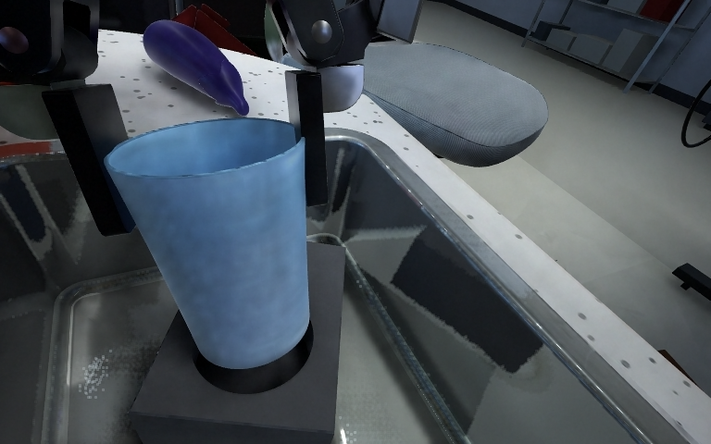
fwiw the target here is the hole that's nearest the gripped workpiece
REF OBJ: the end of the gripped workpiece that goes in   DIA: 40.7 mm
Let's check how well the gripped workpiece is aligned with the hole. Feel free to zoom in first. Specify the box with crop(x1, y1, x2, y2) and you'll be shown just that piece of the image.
crop(60, 24, 480, 444)
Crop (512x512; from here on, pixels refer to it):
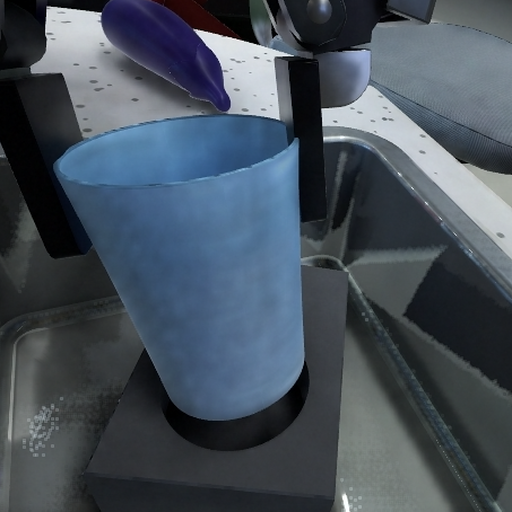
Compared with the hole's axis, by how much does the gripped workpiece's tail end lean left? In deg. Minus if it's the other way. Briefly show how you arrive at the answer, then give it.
Lower end at [238, 365]
50 mm back along its center line: [201, 212]
If it were straight, that would be at [240, 235]
The difference has a component of 41.2 px left
At about 4.67 px/mm, that's 41.2 / 4.67 = 8.8 mm
Its tail end leans asin(8.8 / 50) = 10° that way, so its lower end points right
Answer: 10
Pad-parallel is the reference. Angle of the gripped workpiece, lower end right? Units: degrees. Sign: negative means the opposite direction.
1
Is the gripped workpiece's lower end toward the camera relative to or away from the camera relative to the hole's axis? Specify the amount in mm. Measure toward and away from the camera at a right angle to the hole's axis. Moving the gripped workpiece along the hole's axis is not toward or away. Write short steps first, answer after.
Lower end at [238, 365], hole at [237, 379]
Gap along the axis ≈ 7.0 mm
Pushed straight in, it lands at [237, 379]
Its miss has a component of 0.0 px toward the camera
Scale that way ≈ 2.95 px/mm
Offset = 0.0 / 2.95 = 0.0 mm
Answer: 0.0 mm
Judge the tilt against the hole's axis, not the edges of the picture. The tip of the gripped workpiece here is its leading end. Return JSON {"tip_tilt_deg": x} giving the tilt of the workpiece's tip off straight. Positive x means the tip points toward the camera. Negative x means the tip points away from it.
{"tip_tilt_deg": 12}
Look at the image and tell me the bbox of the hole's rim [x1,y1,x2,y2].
[159, 323, 309, 450]
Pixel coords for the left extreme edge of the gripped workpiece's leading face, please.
[167, 378]
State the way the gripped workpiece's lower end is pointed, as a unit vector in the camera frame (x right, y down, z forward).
[0.03, 0.86, 0.51]
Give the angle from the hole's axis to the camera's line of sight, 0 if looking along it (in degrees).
32
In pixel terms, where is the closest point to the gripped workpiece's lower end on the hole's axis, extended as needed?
[237, 365]
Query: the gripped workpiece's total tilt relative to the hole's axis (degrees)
16
